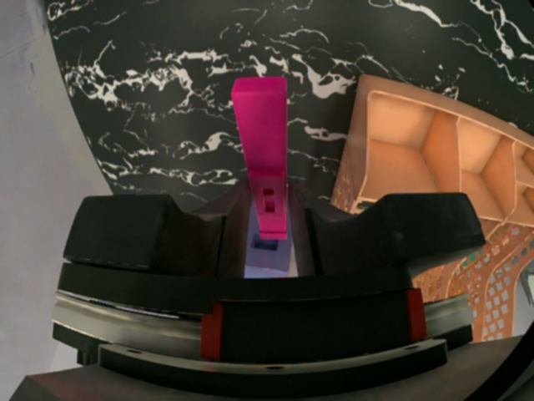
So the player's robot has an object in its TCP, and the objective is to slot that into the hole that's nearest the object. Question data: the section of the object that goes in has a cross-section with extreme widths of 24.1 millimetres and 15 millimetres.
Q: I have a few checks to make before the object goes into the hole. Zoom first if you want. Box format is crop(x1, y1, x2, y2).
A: crop(190, 140, 330, 280)
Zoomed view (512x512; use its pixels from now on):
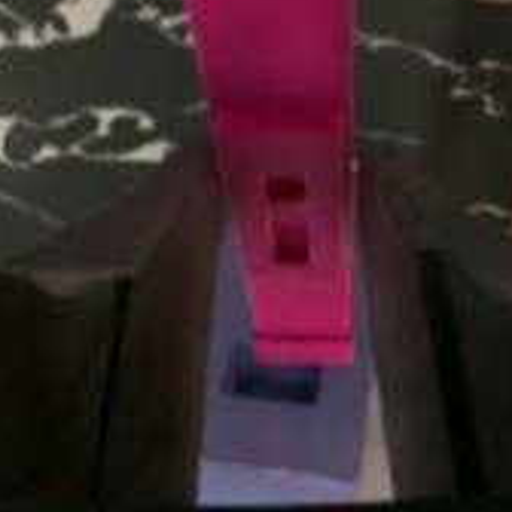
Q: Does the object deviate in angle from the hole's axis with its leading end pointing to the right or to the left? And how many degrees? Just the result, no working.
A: Right, 1°
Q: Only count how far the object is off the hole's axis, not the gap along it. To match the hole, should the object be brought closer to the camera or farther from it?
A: Farther
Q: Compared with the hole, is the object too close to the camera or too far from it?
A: Too close
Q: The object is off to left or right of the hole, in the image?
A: Right
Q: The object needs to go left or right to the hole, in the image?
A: Left
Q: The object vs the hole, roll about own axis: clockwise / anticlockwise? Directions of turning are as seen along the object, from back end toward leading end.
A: Anticlockwise
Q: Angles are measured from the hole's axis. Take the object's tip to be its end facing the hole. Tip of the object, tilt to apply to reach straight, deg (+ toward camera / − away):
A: 13°
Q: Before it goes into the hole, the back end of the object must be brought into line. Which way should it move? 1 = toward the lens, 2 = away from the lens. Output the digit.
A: 2
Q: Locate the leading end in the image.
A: (305, 337)
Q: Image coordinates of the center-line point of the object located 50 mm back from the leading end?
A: (298, 245)
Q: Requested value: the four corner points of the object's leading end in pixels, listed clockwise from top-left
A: (261, 309), (353, 312), (352, 366), (257, 363)
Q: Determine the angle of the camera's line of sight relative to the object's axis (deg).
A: 22°
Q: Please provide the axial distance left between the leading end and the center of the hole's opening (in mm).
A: 22.0 mm
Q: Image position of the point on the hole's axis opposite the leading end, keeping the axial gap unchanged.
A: (267, 326)
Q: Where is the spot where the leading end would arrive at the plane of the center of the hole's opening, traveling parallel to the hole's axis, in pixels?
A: (307, 383)
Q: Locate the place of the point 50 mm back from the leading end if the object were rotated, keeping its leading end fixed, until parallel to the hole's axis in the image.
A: (299, 200)
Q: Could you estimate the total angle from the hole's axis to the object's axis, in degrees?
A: 13°
